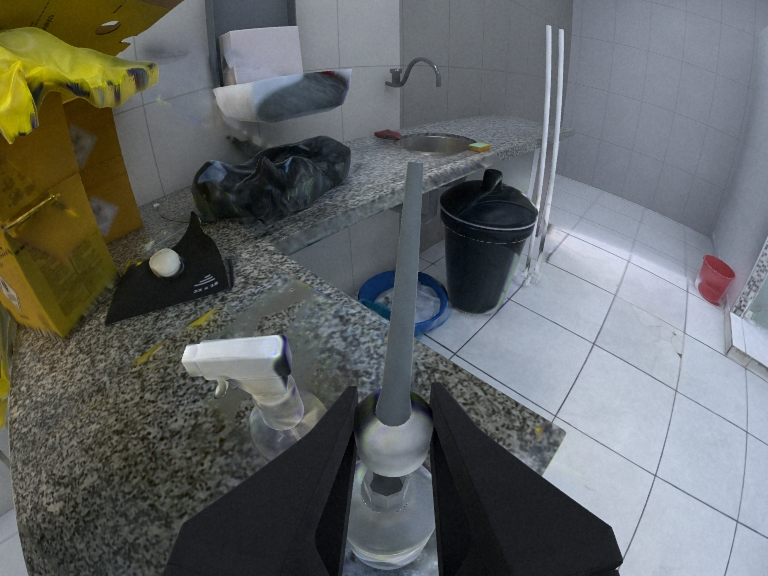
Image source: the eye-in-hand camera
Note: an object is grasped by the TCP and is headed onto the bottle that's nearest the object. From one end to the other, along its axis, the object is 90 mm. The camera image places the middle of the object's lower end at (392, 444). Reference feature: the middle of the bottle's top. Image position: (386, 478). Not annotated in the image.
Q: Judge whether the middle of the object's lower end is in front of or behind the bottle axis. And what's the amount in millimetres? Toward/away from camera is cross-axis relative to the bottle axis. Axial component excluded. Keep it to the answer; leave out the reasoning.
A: 0.2 mm in front
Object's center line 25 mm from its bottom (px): (393, 407)
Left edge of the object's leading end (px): (356, 443)
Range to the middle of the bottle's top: 15.6 cm
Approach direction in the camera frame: [0.01, 0.79, 0.61]
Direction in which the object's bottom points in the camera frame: [0.01, 0.78, 0.62]
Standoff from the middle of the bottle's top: 34.7 mm
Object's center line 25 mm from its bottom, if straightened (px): (393, 406)
